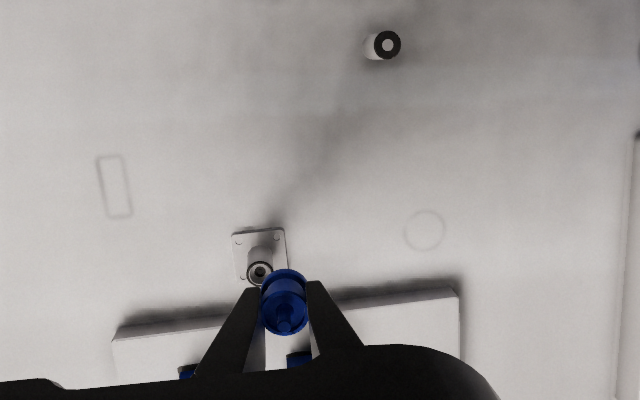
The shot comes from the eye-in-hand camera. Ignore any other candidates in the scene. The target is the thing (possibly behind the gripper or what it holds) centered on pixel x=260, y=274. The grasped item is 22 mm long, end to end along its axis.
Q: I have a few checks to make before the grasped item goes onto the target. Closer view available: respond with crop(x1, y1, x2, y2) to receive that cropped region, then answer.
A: crop(230, 230, 350, 350)
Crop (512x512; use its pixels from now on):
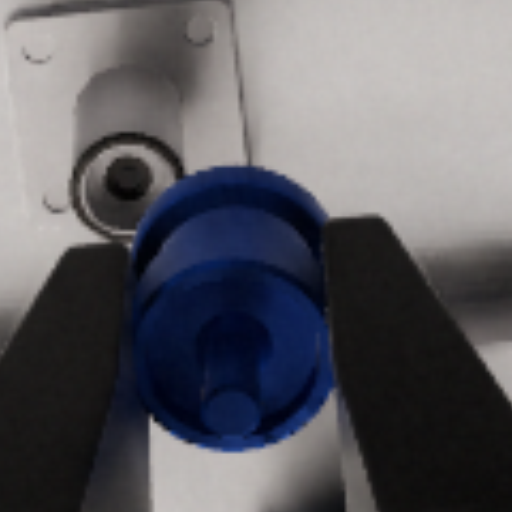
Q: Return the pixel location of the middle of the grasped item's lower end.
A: (235, 260)
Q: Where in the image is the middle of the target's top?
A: (128, 190)
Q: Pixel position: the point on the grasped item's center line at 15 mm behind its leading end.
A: (233, 359)
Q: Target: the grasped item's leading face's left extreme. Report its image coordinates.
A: (130, 265)
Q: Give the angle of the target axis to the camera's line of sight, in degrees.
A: 22
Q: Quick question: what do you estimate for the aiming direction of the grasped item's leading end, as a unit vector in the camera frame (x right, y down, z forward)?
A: [-0.05, -0.25, 0.97]
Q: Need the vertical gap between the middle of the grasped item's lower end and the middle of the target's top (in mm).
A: 6.5
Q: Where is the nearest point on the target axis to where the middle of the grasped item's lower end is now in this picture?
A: (128, 227)
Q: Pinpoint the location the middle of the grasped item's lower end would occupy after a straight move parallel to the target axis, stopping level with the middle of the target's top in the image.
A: (231, 222)
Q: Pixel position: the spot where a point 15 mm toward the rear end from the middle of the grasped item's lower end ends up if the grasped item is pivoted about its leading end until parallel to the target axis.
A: (246, 359)
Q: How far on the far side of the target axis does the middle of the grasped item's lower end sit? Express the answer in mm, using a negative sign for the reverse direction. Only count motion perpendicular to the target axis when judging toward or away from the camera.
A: 3.0
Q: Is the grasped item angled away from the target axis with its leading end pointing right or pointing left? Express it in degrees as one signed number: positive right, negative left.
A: 3
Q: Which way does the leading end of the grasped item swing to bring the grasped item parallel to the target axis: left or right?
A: left
